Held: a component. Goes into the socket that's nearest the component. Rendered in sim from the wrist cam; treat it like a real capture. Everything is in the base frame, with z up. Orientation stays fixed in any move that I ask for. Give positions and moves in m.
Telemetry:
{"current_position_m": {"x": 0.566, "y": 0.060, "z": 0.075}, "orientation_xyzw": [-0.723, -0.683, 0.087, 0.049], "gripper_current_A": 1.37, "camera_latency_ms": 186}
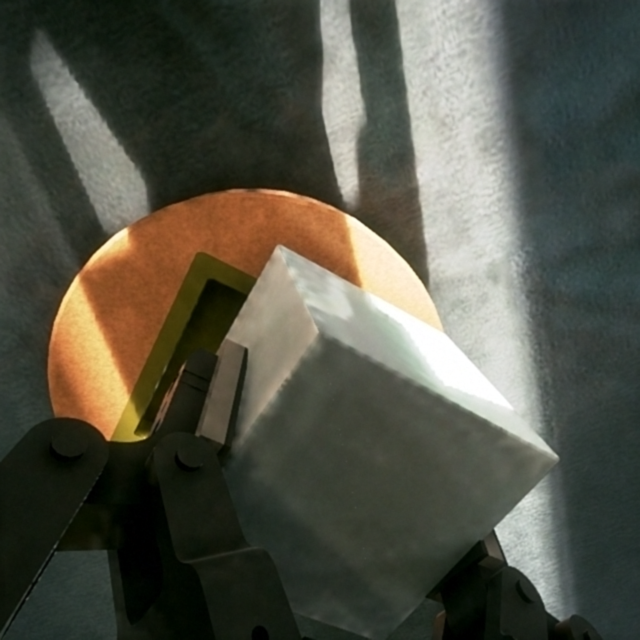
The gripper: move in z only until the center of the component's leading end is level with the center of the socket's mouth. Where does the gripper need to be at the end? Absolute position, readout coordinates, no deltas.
{"x": 0.566, "y": 0.060, "z": 0.062}
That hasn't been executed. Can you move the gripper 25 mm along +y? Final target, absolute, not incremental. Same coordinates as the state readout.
{"x": 0.566, "y": 0.085, "z": 0.075}
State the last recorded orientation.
[-0.723, -0.683, 0.087, 0.049]
